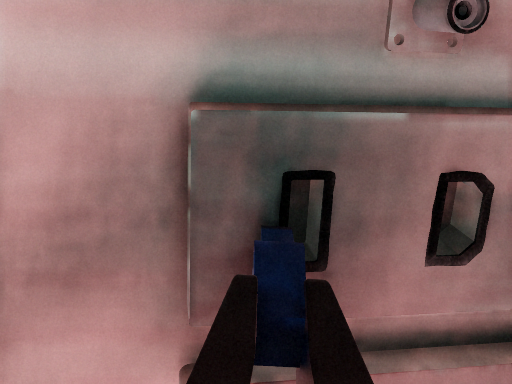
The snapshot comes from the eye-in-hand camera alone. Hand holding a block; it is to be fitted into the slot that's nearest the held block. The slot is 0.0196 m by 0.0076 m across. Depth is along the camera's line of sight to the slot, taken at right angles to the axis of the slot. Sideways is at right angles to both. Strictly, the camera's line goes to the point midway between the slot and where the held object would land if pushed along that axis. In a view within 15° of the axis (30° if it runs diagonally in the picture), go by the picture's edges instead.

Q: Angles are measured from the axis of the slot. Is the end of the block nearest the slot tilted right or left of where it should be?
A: right
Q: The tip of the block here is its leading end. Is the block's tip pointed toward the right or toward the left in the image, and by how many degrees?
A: Toward the right, 9°
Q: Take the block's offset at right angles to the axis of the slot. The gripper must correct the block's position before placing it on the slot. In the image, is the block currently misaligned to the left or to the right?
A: To the left
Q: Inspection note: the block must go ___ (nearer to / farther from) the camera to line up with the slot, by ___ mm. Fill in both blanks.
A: Nearer to, 3.0 mm
